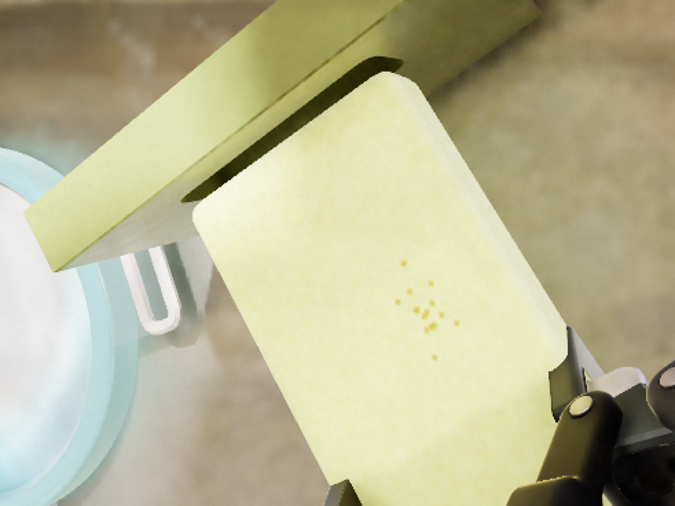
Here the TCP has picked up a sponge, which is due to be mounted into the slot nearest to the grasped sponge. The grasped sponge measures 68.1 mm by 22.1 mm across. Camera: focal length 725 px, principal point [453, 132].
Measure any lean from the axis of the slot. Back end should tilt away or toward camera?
away
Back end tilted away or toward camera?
toward
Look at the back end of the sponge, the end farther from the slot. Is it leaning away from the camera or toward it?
Toward it
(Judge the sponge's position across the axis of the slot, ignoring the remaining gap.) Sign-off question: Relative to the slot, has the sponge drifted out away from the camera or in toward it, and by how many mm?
In toward the camera, 6.5 mm
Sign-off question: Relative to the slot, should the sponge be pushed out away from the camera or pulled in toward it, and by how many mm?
Out away from the camera, 6.5 mm
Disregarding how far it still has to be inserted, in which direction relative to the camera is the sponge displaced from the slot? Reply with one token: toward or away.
toward
